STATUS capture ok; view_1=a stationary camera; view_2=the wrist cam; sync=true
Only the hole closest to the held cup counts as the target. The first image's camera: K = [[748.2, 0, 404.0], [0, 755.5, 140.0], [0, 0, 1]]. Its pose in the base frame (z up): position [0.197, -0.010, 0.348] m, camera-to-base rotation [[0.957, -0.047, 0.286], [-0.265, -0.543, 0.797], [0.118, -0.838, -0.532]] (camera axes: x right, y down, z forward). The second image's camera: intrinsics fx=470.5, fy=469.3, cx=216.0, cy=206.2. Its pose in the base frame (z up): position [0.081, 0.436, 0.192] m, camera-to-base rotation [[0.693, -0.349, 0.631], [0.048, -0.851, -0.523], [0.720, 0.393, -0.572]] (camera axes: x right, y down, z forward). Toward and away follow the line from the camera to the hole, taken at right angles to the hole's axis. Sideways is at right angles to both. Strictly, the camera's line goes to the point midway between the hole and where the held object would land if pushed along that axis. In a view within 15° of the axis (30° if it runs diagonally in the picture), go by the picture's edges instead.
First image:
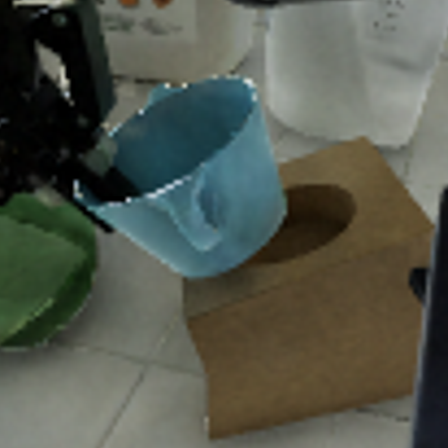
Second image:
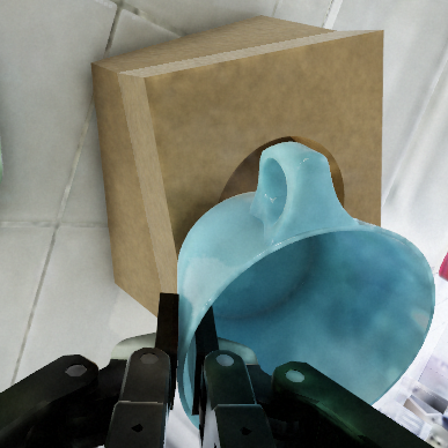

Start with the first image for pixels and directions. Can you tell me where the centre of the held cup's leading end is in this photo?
(230, 230)

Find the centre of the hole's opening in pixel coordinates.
(285, 221)

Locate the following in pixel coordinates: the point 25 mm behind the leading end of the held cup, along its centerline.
(206, 195)

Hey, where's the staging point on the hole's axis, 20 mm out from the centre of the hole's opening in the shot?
(275, 190)

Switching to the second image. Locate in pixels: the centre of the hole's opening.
(283, 217)

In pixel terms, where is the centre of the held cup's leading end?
(247, 255)

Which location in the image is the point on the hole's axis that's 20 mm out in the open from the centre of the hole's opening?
(310, 230)

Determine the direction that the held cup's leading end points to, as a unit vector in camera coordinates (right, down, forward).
[-0.31, -0.44, 0.84]

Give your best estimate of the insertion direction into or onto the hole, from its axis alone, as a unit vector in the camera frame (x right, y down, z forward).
[-0.49, -0.29, 0.82]

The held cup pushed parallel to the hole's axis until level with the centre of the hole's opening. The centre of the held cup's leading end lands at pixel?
(236, 248)

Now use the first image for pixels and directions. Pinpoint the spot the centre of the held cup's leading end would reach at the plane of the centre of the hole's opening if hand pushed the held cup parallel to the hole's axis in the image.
(235, 245)

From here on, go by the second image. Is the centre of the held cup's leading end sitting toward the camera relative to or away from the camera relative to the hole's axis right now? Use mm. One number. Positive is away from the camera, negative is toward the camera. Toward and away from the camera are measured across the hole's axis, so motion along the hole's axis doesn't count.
-16

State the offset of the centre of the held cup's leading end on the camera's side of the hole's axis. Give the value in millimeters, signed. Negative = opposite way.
16

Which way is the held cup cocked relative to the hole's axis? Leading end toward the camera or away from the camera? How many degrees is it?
5 degrees away

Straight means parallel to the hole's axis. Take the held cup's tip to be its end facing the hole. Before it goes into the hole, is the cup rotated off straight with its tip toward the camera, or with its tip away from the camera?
It's rotated with its tip away from the camera.

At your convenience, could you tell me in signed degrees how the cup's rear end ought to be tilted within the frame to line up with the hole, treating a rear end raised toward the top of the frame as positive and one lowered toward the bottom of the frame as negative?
+13°

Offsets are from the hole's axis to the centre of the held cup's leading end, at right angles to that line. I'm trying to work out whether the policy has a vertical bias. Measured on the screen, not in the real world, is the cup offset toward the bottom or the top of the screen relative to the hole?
Bottom

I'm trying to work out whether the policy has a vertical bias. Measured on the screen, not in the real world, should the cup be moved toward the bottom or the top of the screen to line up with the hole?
Top

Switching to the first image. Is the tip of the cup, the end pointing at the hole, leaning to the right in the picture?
Yes

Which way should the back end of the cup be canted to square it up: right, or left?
It should be canted right.
